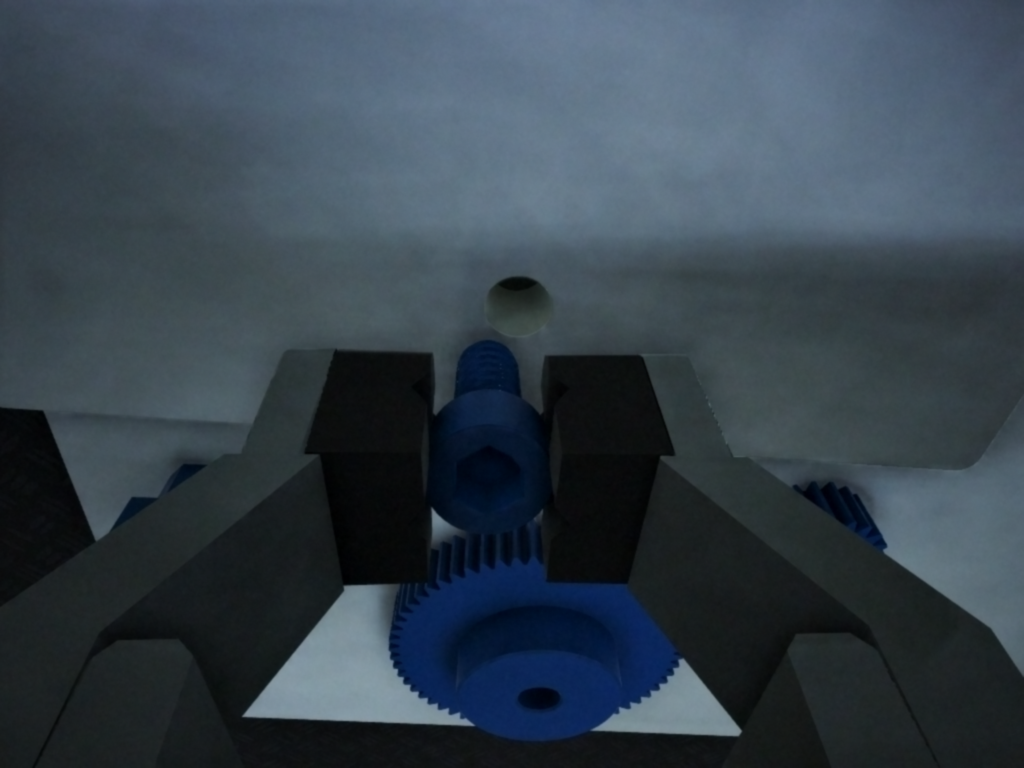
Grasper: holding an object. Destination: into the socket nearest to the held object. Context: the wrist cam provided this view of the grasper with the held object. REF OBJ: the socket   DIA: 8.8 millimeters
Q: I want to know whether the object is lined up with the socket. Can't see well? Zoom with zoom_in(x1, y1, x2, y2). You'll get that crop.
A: zoom_in(310, 230, 660, 580)
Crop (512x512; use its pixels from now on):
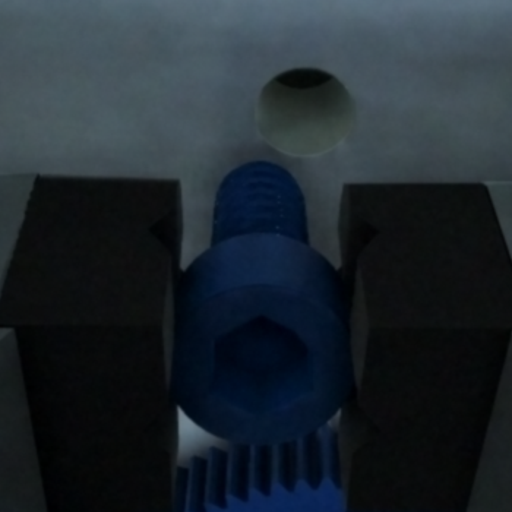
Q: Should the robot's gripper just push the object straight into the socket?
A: Not yet. Tilt the object's rear end 11 degrees away from the camera, pivoting on its leading end. Move the object 4 mm right and 7 mm toward the camera. Then push it straight in.
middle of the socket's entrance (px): (304, 114)
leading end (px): (260, 203)
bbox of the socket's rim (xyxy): [255, 69, 353, 156]
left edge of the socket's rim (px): (255, 114)
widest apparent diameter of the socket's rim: 98 px
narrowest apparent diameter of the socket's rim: 86 px
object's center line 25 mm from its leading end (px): (261, 347)
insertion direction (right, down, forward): [-0.01, -0.58, 0.81]
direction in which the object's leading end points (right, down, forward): [-0.04, -0.41, 0.91]
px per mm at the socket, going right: 11.0
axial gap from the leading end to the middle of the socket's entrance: 4 mm
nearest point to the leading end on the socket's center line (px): (305, 136)
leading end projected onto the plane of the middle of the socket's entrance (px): (260, 180)
